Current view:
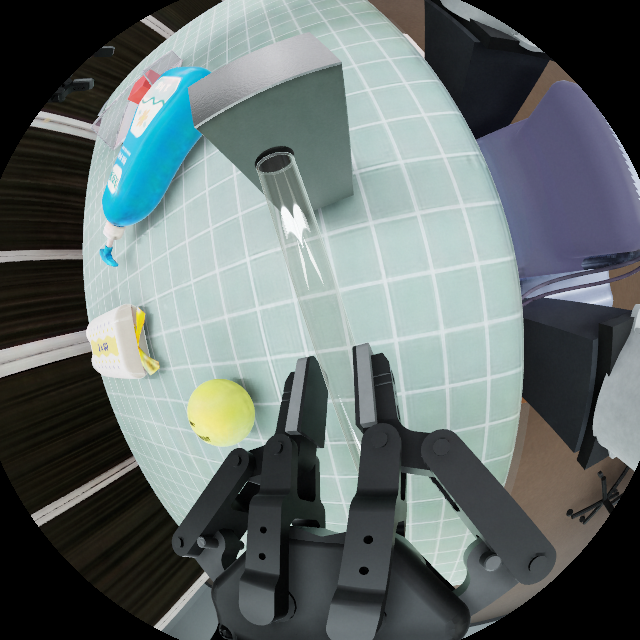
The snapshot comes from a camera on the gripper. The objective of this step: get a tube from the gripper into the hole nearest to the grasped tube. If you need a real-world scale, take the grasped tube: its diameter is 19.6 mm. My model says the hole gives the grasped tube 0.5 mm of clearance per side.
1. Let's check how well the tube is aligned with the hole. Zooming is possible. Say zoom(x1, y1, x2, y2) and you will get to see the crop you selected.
zoom(170, 120, 400, 350)
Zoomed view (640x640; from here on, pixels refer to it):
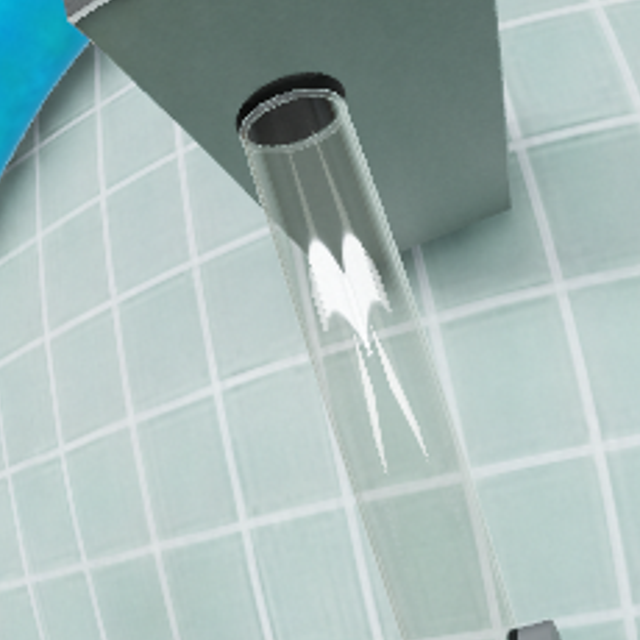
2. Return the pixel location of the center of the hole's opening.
(291,111)
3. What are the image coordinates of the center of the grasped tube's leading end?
(292,119)
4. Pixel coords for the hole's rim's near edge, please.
(277,79)
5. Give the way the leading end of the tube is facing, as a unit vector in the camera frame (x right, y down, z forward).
[-0.31, -0.94, -0.12]
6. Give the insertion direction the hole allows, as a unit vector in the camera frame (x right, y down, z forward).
[-0.36, -0.93, -0.03]
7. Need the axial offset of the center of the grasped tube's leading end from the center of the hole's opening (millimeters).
3 mm
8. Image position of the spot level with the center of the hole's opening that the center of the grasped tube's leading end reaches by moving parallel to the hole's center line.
(287,107)
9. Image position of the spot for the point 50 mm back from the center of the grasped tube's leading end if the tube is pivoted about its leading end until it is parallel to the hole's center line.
(391,364)
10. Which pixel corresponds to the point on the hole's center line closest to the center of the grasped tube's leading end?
(296,123)
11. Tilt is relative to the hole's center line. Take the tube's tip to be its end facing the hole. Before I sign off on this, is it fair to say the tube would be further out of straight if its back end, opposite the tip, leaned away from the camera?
Yes
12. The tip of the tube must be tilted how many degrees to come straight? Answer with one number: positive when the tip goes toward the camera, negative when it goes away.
-5°
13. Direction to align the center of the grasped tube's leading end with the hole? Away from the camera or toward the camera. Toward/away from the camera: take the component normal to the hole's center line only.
Away
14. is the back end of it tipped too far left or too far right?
left
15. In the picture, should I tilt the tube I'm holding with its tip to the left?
Yes
